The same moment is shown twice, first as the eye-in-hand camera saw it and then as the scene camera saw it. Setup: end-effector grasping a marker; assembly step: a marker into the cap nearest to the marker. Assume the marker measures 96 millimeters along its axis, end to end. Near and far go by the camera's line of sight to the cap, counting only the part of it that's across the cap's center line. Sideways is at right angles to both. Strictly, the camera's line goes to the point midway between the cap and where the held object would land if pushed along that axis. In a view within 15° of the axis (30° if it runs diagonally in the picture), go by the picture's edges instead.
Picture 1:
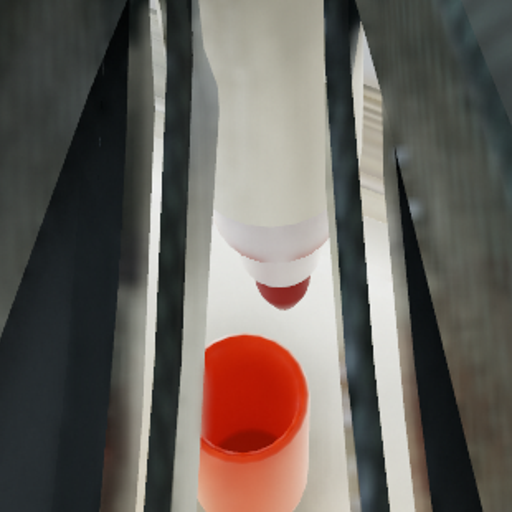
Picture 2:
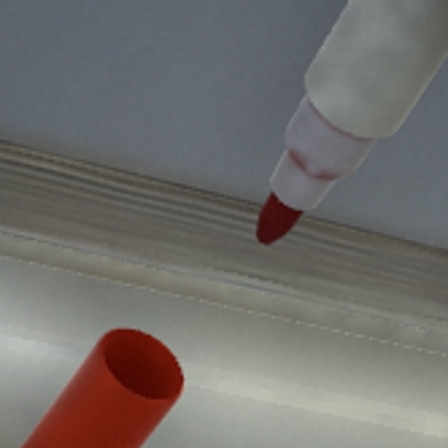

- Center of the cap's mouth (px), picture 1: (243, 395)
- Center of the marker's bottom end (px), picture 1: (284, 300)
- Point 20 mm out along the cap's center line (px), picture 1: (231, 303)
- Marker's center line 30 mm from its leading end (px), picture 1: (265, 56)
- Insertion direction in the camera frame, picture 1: [-0.01, 0.60, 0.80]
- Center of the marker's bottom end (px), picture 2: (262, 241)
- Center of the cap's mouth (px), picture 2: (142, 364)
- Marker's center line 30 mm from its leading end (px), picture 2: (396, 30)
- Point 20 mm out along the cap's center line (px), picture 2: (232, 248)
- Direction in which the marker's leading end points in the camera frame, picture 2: [-0.45, 0.66, 0.60]
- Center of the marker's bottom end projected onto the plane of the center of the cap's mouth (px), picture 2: (168, 360)
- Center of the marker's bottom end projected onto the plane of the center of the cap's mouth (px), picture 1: (289, 395)

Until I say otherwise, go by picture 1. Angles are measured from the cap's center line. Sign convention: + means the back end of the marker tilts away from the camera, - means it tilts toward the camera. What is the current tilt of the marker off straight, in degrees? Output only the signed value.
+5

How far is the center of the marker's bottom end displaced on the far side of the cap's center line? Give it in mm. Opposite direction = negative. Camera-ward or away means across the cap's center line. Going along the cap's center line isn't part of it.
-0.5

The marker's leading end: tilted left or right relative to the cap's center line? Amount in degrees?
0 degrees

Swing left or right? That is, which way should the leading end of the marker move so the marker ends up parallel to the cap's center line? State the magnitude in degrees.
0 degrees
